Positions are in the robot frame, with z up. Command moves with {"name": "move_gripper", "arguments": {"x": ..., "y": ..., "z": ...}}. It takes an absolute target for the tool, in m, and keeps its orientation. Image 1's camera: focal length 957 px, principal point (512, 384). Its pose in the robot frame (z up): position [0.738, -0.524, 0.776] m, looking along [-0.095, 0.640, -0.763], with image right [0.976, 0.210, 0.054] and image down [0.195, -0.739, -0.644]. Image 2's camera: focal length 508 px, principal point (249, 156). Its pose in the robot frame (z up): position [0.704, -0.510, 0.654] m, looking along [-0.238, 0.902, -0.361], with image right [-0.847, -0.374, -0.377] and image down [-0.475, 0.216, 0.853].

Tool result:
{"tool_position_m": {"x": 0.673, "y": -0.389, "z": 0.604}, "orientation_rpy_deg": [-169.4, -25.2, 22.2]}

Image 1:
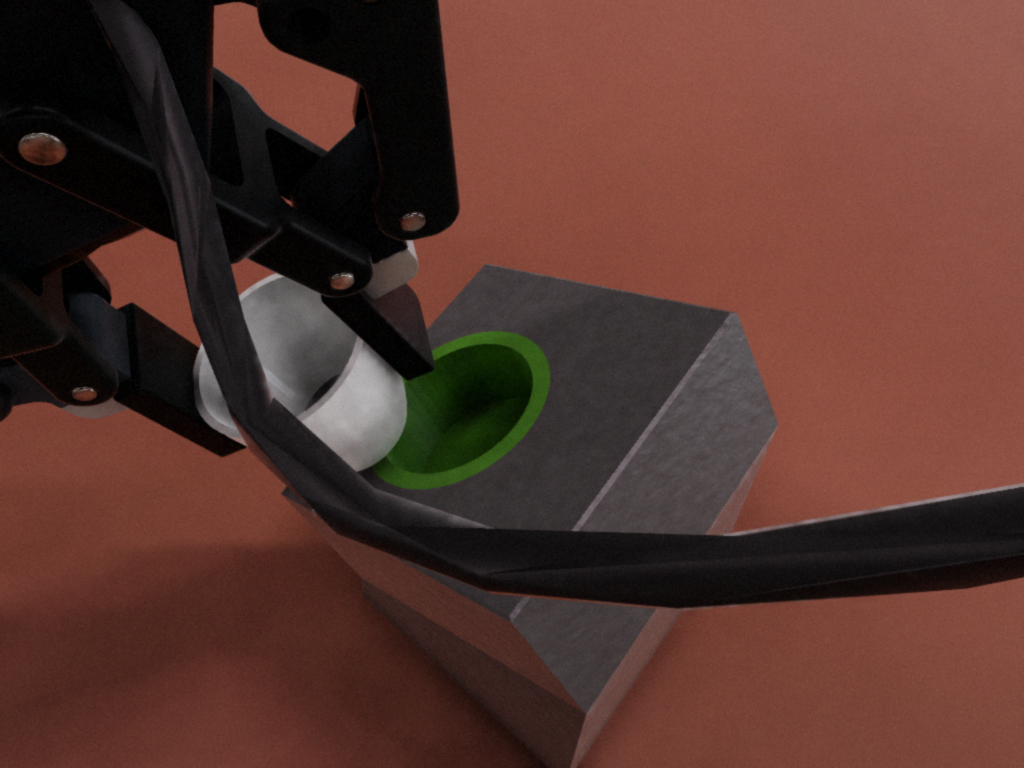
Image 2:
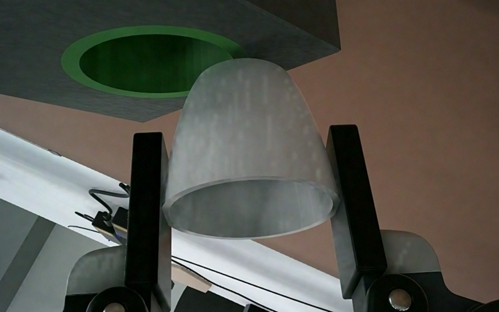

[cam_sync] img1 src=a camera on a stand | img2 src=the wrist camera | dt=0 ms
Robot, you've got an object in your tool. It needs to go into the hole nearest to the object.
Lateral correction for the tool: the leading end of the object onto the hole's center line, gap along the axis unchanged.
{"name": "move_gripper", "arguments": {"x": 0.692, "y": -0.380, "z": 0.614}}
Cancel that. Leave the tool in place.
{"name": "move_gripper", "arguments": {"x": 0.673, "y": -0.389, "z": 0.604}}
